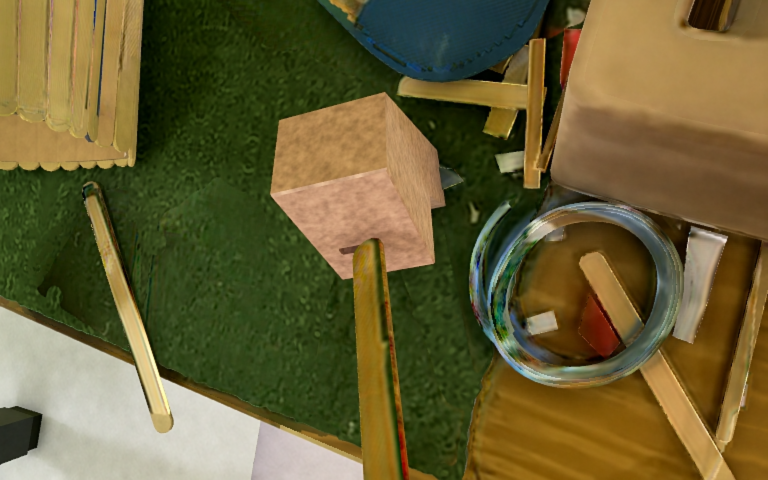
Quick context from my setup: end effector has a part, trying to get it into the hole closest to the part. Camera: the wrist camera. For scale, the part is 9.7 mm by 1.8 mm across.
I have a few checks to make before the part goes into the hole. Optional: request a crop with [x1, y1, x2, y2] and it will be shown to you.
[280, 180, 480, 380]
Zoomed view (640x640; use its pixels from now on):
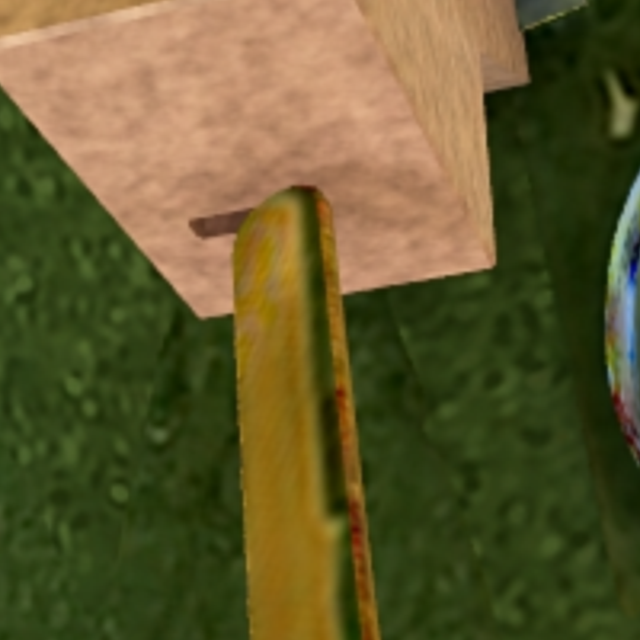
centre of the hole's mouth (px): (252, 219)
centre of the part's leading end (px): (277, 197)
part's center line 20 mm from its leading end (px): (293, 386)
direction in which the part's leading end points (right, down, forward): [-0.08, -0.70, 0.71]
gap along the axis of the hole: 2.7 mm
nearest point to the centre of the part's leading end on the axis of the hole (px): (252, 245)
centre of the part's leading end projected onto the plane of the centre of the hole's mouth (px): (277, 170)

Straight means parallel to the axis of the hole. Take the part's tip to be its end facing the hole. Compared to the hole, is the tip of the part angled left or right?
Left.

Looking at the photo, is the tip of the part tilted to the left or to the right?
To the left.

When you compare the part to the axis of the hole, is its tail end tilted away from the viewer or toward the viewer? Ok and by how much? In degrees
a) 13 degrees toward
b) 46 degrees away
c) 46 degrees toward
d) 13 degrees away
a

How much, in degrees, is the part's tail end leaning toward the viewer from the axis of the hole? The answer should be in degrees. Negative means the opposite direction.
13

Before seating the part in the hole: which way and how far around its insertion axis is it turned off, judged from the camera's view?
counterclockwise 19°

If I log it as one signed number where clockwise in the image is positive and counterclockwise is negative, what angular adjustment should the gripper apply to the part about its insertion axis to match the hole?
19°

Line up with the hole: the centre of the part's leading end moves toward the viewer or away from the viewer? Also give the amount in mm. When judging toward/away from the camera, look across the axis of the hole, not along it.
7.9 mm away

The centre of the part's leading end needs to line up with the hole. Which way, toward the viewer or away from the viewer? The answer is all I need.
away

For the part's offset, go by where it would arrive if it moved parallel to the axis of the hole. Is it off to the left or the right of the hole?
right

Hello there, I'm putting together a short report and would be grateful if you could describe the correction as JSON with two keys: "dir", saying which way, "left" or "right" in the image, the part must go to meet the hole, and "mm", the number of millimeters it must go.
{"dir": "left", "mm": 2.1}
